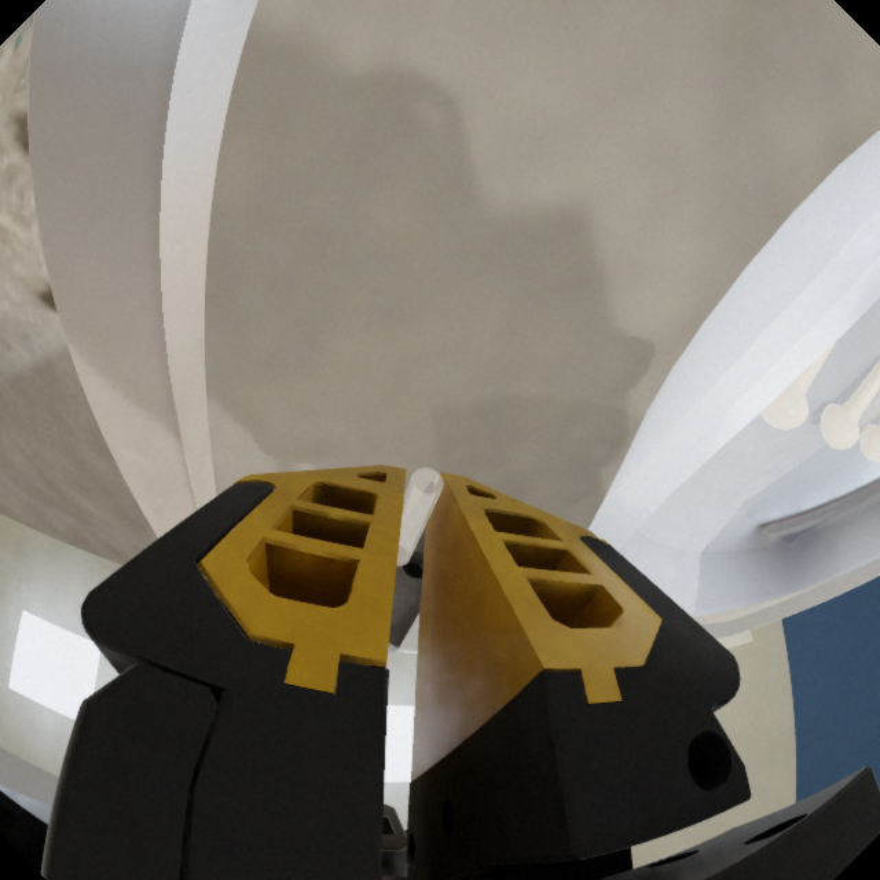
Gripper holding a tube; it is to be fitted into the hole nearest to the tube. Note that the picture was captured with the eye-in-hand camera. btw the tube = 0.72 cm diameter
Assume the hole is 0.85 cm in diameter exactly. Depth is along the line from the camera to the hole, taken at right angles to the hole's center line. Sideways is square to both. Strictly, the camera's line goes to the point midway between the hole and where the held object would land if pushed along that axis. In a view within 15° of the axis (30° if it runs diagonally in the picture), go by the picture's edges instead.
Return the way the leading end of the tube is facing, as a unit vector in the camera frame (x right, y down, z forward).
[-0.23, 0.59, 0.77]
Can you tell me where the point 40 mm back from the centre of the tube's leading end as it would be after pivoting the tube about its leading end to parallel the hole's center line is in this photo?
(421, 491)
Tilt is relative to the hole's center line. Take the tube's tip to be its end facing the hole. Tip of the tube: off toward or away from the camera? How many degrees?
Toward, 3°
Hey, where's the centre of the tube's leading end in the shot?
(398, 554)
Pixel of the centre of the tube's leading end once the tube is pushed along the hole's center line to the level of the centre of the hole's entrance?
(396, 558)
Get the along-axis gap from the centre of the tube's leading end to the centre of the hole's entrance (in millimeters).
4.0 mm
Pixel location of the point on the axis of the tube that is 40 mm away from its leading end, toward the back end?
(426, 484)
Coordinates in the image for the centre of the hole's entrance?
(416, 564)
